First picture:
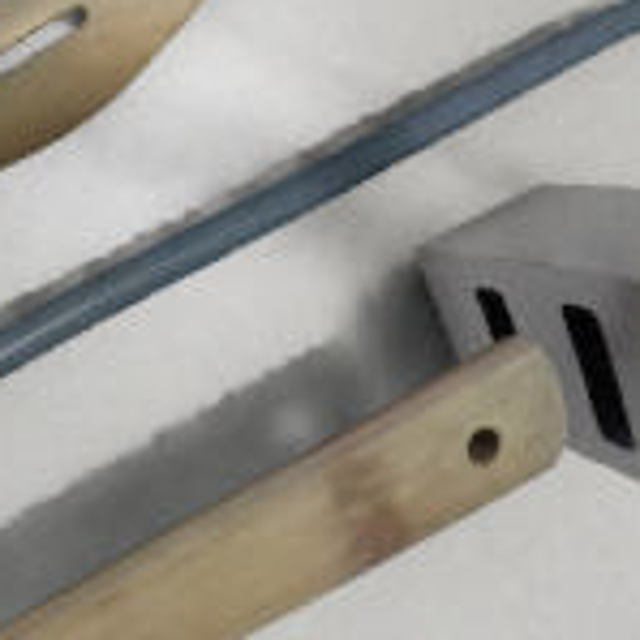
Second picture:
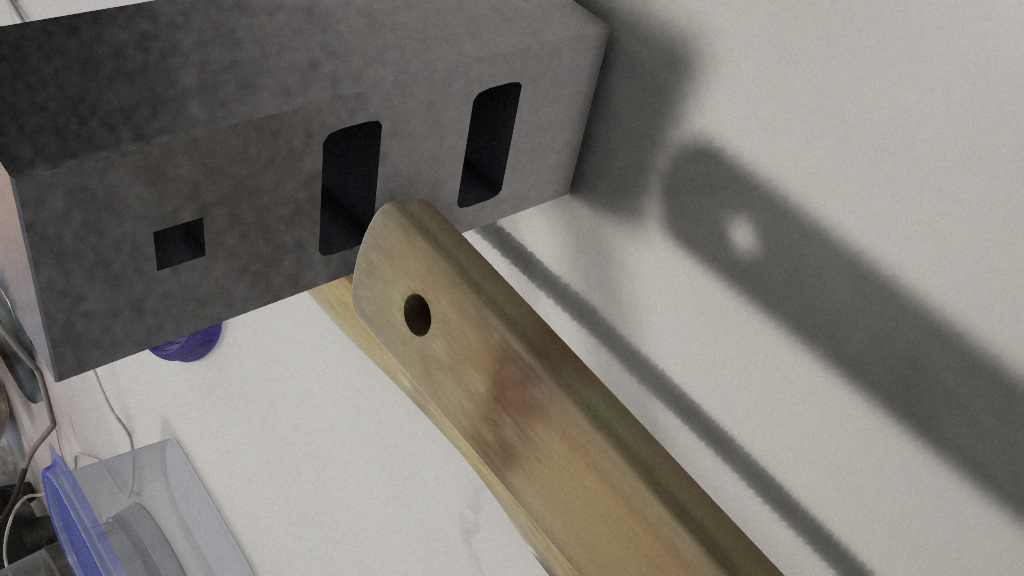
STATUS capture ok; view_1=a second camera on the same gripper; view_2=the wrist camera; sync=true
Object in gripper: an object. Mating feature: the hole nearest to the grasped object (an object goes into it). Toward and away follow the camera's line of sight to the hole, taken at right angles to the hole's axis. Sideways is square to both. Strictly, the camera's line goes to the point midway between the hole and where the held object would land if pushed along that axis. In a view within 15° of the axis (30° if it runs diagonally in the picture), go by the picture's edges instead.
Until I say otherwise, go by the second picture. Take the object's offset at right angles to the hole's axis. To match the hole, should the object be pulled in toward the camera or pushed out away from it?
Pulled in

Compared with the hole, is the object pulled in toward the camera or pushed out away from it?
Pushed out

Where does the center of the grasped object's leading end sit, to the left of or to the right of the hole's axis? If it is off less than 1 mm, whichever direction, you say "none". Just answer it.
left

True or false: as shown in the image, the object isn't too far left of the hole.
False

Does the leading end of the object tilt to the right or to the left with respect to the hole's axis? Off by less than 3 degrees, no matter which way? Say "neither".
neither

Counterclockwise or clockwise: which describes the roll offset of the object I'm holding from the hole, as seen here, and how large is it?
Clockwise, 13°.

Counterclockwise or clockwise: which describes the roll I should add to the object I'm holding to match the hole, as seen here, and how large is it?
Counterclockwise, 13°.
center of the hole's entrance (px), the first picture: (599, 377)
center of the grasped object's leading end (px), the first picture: (552, 388)
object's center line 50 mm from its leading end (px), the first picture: (324, 515)
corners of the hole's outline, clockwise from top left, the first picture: (557, 301), (595, 309), (638, 454), (601, 439)
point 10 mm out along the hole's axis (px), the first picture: (559, 400)
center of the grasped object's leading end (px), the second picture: (375, 244)
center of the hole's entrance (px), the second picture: (349, 191)
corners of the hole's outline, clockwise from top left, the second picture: (323, 133), (383, 117), (372, 240), (318, 259)
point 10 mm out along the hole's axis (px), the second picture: (379, 222)
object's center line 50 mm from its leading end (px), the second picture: (551, 437)
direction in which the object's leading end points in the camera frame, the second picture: [-0.61, -0.61, 0.51]
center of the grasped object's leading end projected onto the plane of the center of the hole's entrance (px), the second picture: (341, 207)
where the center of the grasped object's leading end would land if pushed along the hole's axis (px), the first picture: (598, 362)
